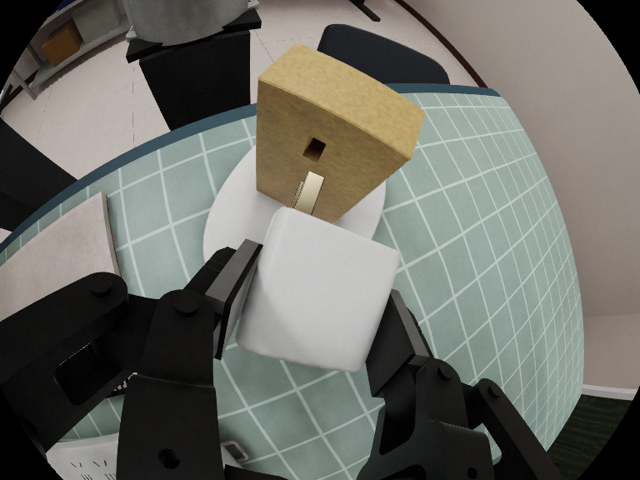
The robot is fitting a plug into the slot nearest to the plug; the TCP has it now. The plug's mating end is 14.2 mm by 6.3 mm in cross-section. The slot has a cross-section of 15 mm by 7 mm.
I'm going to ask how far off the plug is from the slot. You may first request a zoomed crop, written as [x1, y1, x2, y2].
[180, 90, 390, 300]
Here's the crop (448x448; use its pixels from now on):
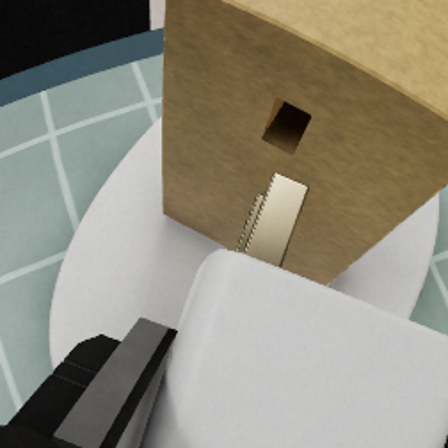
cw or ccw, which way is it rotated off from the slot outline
cw
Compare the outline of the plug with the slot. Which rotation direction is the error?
Clockwise
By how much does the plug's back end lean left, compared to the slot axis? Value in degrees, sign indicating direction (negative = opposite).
-8
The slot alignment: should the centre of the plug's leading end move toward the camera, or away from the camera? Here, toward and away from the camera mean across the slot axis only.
Away
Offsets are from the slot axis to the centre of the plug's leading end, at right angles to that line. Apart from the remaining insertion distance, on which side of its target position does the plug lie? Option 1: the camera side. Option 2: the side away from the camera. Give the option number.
1
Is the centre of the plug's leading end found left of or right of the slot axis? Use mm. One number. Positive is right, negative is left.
+5.0
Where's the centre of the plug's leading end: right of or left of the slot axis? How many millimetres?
Right, 5.0 mm
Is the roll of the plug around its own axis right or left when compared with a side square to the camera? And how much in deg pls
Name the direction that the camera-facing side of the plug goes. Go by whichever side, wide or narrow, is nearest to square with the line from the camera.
Right, 8 degrees
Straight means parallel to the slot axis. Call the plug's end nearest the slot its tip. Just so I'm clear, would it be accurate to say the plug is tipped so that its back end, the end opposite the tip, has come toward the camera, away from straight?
No
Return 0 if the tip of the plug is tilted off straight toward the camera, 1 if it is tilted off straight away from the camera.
0
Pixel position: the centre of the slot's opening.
(285, 128)
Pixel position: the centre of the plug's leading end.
(281, 190)
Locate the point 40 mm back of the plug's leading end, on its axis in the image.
(201, 417)
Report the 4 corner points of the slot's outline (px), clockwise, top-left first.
(276, 96), (312, 115), (292, 155), (261, 139)
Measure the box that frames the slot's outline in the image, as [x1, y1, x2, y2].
[261, 96, 312, 155]
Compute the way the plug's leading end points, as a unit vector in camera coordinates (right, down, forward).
[0.32, -0.94, 0.12]
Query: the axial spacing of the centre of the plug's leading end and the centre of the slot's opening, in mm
13.1 mm
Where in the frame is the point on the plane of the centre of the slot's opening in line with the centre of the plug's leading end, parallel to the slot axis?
(312, 134)
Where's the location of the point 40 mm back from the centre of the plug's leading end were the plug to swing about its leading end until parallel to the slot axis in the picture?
(167, 405)
